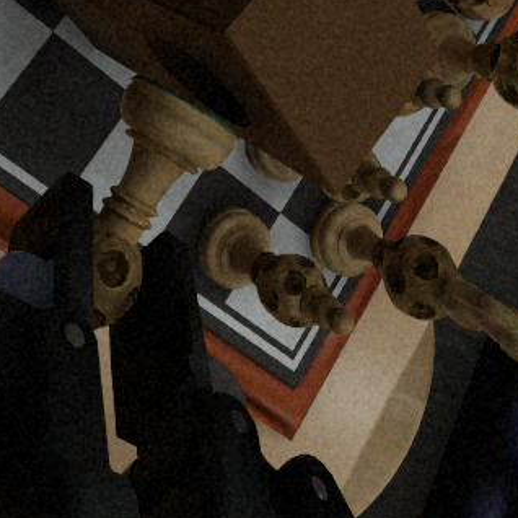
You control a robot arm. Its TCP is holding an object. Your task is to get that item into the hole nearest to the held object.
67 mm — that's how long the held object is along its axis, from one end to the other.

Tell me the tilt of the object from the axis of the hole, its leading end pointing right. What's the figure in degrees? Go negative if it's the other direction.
-12

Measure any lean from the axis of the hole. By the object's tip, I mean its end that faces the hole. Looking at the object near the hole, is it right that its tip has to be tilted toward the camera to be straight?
No

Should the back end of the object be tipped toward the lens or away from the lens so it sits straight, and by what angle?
Toward the lens, 4°

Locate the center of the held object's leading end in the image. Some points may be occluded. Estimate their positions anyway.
(186, 104)

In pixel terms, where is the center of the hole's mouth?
(195, 80)

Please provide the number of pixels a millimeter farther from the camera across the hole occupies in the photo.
0.9

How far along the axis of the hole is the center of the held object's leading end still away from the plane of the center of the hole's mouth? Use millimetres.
7 mm

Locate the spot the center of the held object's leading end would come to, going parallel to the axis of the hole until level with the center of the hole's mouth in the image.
(204, 83)
